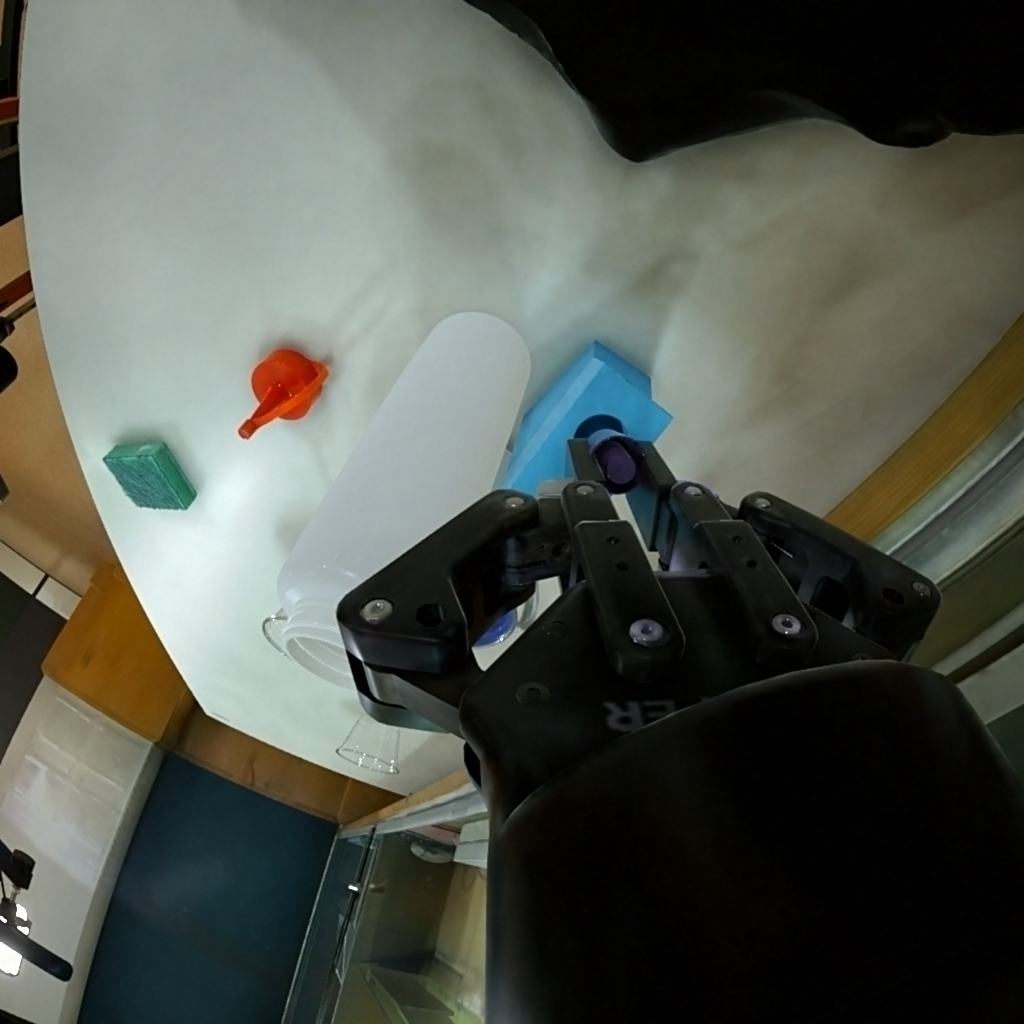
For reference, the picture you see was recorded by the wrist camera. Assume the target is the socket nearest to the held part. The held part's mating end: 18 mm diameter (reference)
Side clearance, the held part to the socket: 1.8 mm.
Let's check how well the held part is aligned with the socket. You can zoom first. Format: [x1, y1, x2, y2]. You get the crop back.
[540, 380, 660, 500]
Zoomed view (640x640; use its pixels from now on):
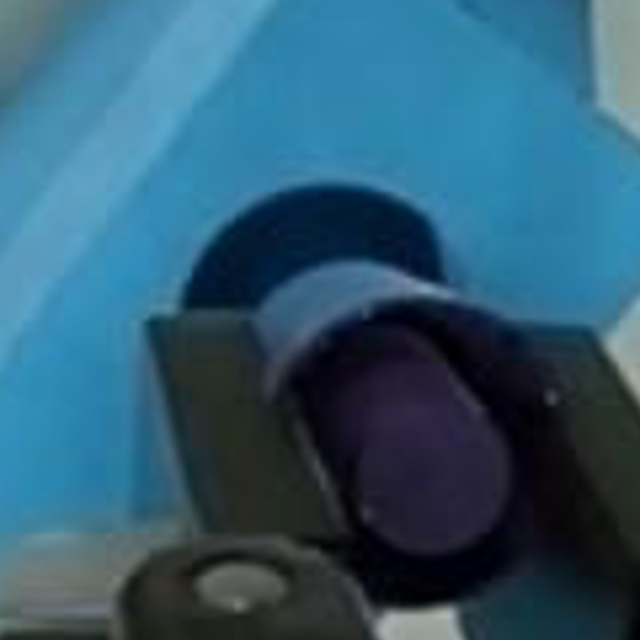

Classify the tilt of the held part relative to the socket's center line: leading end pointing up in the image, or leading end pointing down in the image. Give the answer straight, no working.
Down

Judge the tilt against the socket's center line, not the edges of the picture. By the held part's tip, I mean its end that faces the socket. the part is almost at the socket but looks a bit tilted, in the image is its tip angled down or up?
its tip is angled down.

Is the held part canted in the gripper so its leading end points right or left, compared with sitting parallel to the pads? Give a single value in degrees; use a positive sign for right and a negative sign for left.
1

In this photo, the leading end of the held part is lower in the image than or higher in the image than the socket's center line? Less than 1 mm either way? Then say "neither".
neither
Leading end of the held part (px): (349, 377)
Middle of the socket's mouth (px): (329, 335)
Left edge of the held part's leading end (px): (232, 375)
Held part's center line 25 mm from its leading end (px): (424, 465)
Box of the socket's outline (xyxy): [176, 184, 481, 483]
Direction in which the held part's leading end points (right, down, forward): [0.01, -0.32, 0.95]
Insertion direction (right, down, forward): [0.05, -0.35, 0.94]

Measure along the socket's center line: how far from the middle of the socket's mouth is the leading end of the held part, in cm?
Unclear when looking along the axis: roughly 0.8 to 2.8 cm. A look from the side would settle it.
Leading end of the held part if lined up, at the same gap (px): (351, 375)
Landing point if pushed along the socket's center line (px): (327, 337)
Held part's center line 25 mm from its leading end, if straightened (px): (404, 479)
